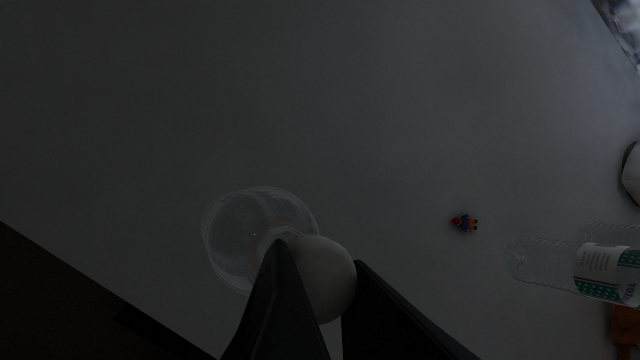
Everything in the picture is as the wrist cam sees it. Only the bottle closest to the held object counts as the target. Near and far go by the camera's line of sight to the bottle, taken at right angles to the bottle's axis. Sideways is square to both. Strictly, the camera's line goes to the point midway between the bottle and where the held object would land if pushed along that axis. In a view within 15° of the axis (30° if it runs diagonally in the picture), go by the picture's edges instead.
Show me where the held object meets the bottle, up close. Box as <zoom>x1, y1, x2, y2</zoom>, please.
<zoom>230, 200, 370, 340</zoom>
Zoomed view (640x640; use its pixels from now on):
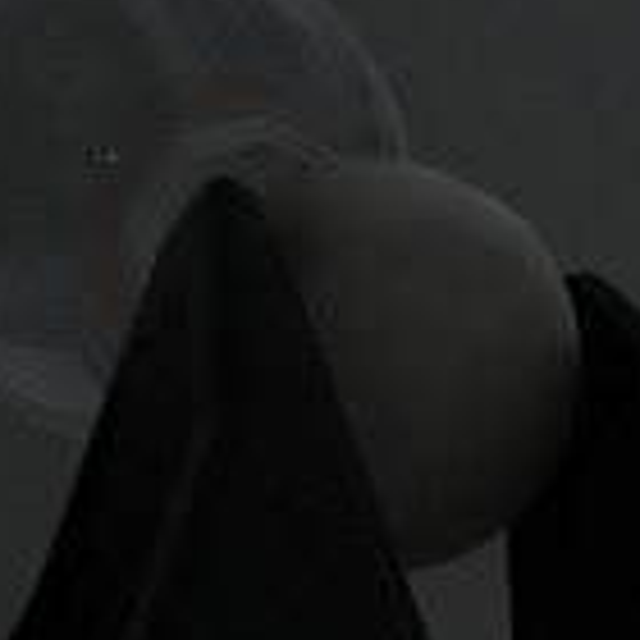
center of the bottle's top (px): (263, 240)
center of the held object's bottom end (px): (359, 341)
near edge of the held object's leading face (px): (205, 254)
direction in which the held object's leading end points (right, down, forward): [-0.34, 0.05, 0.94]
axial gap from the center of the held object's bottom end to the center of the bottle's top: 33.1 mm
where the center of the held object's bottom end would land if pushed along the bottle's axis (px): (245, 270)
